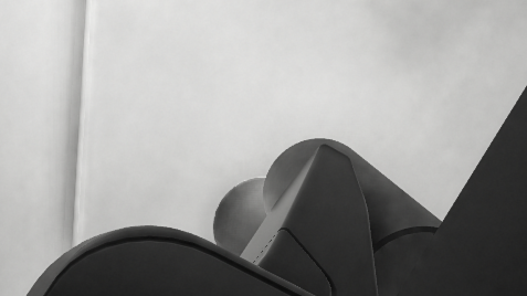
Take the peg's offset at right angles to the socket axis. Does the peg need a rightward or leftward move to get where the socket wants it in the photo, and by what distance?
Leftward, 2.0 mm

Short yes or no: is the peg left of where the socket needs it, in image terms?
No

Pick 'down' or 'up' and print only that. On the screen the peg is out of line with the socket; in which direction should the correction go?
down

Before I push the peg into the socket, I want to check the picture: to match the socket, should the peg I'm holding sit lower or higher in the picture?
lower
